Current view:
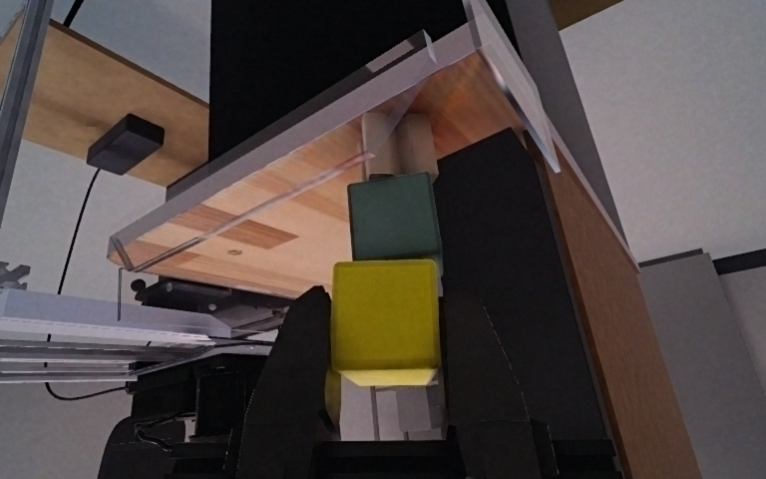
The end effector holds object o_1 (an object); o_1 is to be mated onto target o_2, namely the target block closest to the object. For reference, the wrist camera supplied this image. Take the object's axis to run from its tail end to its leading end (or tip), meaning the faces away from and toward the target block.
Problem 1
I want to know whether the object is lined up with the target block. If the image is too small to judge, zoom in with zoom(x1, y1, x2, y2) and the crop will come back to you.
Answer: zoom(250, 220, 450, 420)
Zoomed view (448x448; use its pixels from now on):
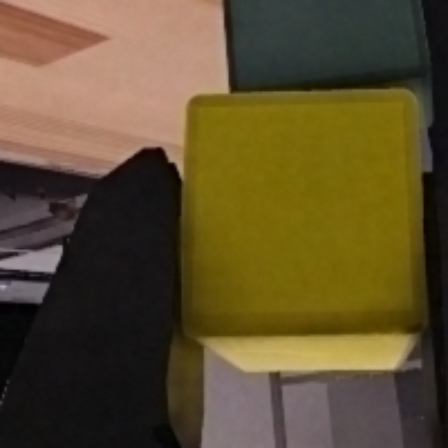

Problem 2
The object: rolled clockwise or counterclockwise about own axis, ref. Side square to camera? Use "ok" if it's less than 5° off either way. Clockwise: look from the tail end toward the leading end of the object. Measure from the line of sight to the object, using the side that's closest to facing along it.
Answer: ok

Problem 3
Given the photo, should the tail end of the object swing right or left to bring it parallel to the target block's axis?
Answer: Right

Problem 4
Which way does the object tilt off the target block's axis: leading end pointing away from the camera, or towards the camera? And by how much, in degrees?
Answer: Away, 2°

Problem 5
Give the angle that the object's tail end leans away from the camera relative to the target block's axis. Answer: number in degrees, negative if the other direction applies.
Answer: -2

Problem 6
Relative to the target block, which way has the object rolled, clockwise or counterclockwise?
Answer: Clockwise

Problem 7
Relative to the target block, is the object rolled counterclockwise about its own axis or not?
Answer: No

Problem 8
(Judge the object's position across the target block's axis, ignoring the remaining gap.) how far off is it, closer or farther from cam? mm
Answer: closer, 2 mm

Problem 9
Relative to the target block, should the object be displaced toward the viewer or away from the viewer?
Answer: Away from the viewer
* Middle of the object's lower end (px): (310,154)
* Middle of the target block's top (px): (339,116)
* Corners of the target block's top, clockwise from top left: (227,102), (433,73), (435,128), (263,151)
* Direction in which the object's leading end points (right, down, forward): [-0.01, -0.92, 0.38]
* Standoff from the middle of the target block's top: 6 mm
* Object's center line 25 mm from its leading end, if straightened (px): (328,325)
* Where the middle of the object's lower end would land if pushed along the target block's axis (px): (305,115)
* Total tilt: 5°
